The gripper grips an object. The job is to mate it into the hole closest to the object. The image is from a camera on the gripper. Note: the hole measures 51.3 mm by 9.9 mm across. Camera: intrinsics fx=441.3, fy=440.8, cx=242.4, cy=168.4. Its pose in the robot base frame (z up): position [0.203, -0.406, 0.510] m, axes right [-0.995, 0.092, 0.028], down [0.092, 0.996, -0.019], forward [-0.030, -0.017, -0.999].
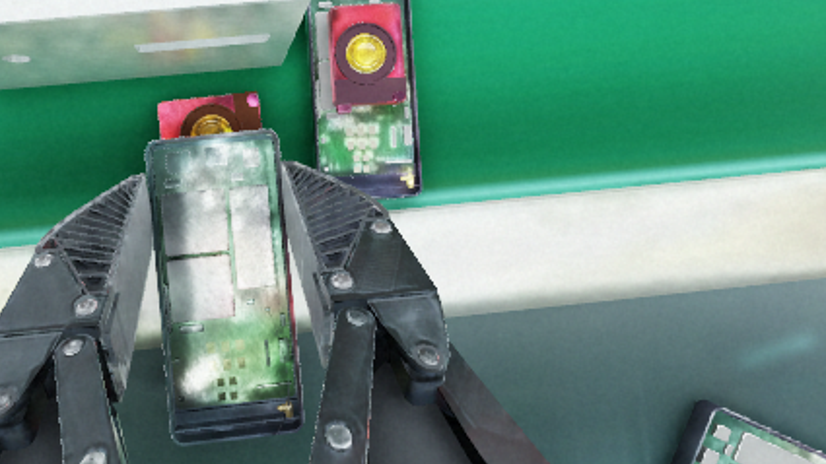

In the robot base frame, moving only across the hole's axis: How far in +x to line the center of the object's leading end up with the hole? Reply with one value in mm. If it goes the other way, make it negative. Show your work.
Move right ≈ -0.1 mm, along [-1.00, 0.00, -0.03]
Move away from the camera ≈ 3.6 mm, along [0.03, 0.00, -1.00]
x: -0.1 × -1.0 + 3.6 × 0.03 = 0.2 mm
So: 0.2
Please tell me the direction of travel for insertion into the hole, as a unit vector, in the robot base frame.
[0.00, -1.00, 0.00]
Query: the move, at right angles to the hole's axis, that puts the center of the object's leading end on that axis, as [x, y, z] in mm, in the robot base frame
[0.3, 0.0, -3.6]
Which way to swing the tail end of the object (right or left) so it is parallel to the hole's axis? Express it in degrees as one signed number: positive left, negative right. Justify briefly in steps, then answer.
Leading end at (211, 135)
50 mm back along its center line: (224, 267)
If it were straight, that would be at (223, 267)
The difference has a component of 1.2 px right
At about 2.67 px/mm, that's 1.2 / 2.67 = 0.4 mm
Its tail end leans asin(0.4 / 50) = 0° that way
So: 0
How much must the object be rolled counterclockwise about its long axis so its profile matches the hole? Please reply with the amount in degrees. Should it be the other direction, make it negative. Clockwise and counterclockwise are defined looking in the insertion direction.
0
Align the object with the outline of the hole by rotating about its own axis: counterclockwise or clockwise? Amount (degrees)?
0°
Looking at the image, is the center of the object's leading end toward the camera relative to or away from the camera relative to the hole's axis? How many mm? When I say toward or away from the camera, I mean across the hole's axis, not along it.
Hard to tell from this view: probably between 10.0 mm toward and 1.0 mm away. I'd look again from closer, or from another side.
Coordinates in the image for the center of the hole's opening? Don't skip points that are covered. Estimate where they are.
(202, 43)
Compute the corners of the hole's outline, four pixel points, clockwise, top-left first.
(133, 45), (269, 33), (267, 41), (138, 52)
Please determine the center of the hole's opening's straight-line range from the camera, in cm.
17.8 cm
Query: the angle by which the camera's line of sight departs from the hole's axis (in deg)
73°
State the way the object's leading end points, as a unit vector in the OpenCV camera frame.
[-0.10, -0.99, 0.00]
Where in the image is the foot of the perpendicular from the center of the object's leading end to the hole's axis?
(211, 136)
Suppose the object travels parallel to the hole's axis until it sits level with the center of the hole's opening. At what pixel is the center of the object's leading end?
(202, 40)
